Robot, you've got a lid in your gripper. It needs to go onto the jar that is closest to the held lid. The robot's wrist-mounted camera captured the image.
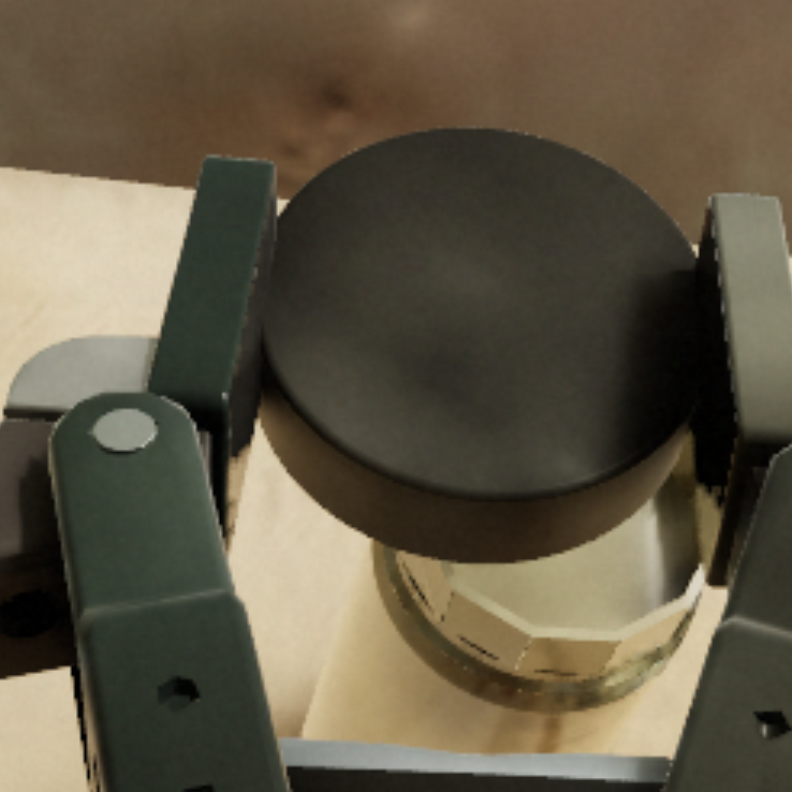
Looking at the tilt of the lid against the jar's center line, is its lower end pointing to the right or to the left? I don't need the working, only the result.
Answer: right

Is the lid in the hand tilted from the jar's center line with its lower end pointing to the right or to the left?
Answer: right

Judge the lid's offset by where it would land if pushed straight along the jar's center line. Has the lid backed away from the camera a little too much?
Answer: No

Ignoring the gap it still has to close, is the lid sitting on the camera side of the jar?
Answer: Yes

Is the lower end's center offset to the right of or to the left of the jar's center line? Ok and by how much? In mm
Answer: left, 15.5 mm
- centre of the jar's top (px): (570, 489)
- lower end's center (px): (475, 370)
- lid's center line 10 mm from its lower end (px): (486, 316)
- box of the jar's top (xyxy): [409, 352, 723, 640]
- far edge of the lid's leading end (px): (547, 214)
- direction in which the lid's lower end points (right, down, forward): [-0.18, 0.61, 0.77]
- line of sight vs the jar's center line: 31.6°
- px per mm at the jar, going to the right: 7.9
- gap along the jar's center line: 34.7 mm
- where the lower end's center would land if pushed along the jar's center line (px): (421, 519)
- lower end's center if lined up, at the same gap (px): (641, 342)
